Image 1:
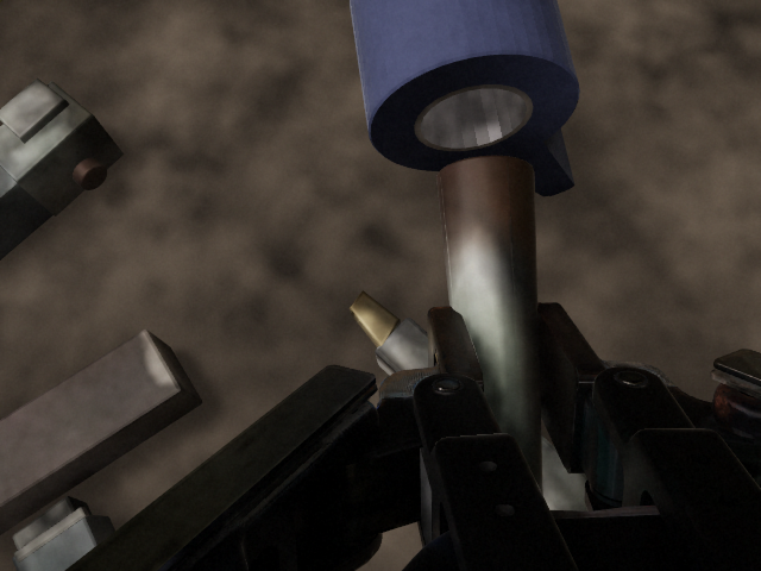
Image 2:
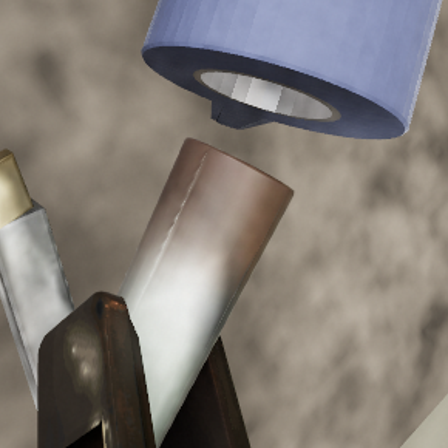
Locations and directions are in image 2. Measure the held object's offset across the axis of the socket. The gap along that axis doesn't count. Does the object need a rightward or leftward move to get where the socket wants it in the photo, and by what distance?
Rightward, 0.7 mm
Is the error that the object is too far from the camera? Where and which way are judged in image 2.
Yes
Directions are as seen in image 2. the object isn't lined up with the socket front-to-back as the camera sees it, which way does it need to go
forward, toward the camera
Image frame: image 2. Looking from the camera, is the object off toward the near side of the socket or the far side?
Far side
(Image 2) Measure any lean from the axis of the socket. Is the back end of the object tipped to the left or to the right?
left
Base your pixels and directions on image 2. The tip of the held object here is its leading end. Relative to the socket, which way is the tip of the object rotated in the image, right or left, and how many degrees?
Right, 8.6 degrees
